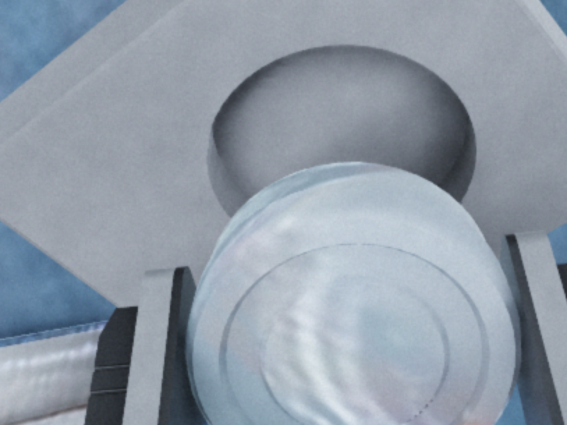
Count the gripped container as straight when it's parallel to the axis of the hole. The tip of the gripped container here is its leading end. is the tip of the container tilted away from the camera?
yes

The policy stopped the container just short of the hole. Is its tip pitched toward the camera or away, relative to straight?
Its tip is pitched away from the camera.
